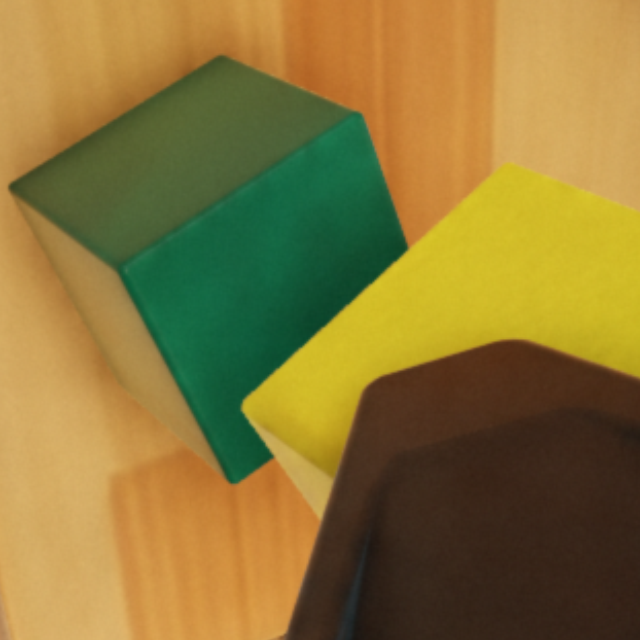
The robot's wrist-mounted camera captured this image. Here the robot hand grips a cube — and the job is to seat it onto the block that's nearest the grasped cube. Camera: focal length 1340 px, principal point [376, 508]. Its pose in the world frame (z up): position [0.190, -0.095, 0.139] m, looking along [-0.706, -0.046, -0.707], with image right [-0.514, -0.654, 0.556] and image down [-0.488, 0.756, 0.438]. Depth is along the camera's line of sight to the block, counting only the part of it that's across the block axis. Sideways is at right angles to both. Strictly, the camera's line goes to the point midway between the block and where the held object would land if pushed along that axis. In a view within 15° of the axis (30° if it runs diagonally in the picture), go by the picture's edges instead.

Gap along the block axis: 27.8 mm
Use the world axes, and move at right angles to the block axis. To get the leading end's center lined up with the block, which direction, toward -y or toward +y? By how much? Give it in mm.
-y, 0.5 mm
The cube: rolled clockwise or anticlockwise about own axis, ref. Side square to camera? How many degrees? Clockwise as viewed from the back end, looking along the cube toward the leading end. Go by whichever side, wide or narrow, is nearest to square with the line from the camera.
Clockwise, 22°
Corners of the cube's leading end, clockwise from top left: [233, 403], [505, 155], [607, 398], [386, 614]
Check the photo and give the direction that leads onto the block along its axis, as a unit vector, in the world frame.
[0.00, 0.00, -1.00]
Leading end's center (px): [441, 400]
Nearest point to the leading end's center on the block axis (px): [462, 415]
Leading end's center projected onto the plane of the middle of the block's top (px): [277, 294]
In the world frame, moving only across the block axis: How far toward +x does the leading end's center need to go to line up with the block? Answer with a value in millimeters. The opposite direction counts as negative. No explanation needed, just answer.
-3.0
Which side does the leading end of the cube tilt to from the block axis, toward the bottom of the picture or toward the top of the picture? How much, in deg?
Down, 1°
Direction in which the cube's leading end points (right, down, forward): [-0.58, -0.43, 0.69]
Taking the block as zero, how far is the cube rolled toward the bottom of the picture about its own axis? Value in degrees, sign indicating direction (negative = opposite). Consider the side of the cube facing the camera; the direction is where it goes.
9
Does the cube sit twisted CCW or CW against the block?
It sits twisted 9° CCW.
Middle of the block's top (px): [297, 308]
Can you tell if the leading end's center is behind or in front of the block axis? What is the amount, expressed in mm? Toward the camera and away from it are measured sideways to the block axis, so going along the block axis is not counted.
In front, 3.1 mm
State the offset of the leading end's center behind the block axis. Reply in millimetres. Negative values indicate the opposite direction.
-3.1
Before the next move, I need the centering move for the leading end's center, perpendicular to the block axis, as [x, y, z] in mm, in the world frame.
[-3.0, -0.5, 0.0]
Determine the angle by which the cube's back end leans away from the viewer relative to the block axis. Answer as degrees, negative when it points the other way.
1
